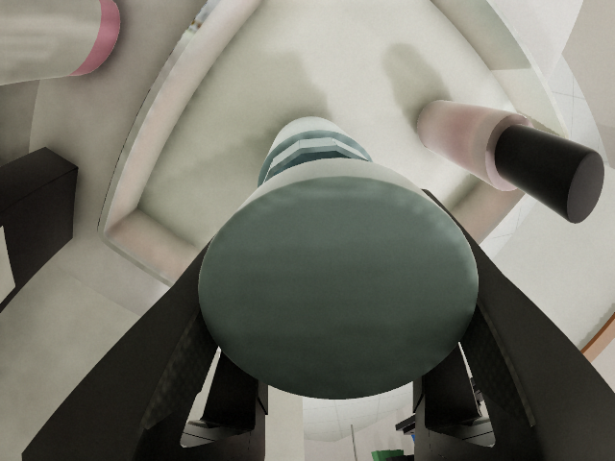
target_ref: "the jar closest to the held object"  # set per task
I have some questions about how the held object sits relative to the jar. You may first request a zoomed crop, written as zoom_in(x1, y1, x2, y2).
zoom_in(140, 60, 490, 410)
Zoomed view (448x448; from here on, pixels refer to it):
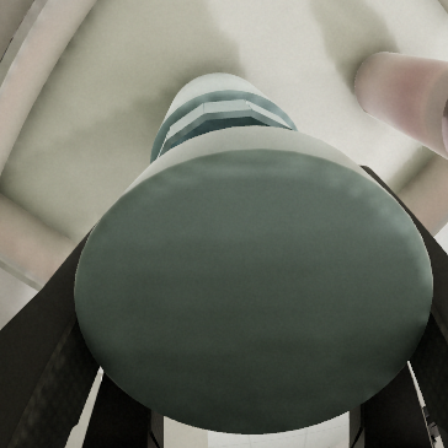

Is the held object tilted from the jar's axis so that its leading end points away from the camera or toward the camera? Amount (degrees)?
6 degrees away

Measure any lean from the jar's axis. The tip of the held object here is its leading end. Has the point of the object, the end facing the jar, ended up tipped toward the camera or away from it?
Away from it

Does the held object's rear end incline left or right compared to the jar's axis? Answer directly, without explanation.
Left

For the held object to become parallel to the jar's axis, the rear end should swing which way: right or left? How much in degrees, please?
6 degrees right
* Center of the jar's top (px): (233, 192)
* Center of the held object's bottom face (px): (253, 268)
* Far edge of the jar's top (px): (248, 258)
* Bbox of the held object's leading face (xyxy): [115, 125, 389, 362]
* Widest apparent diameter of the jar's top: 165 px
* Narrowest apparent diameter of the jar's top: 149 px
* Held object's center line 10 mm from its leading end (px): (254, 311)
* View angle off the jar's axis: 25 degrees
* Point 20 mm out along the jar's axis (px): (244, 243)
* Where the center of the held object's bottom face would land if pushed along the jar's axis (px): (236, 192)
